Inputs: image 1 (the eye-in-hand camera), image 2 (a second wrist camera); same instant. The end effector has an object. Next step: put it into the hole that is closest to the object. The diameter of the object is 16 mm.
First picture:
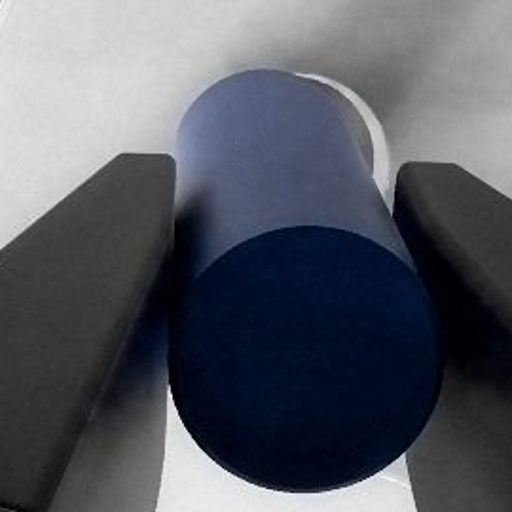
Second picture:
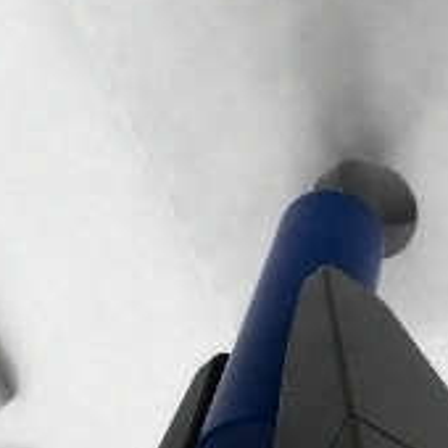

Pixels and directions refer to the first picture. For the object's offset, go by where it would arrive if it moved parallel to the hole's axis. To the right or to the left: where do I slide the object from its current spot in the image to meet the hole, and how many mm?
To the right, 3.4 mm
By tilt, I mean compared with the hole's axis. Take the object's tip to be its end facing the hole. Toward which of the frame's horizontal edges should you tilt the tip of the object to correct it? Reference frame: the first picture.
Toward the bottom edge
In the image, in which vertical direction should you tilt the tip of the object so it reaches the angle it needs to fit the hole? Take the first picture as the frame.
Down
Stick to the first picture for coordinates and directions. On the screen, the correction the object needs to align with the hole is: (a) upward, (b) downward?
(b) downward
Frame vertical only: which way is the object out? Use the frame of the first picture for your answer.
Toward the top
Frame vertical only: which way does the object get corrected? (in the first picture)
Toward the bottom
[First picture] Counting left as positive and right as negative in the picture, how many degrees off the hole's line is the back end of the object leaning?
-1.7°
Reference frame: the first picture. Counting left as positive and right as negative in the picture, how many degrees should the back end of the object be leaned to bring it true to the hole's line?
1.7°
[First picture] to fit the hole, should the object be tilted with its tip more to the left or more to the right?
right
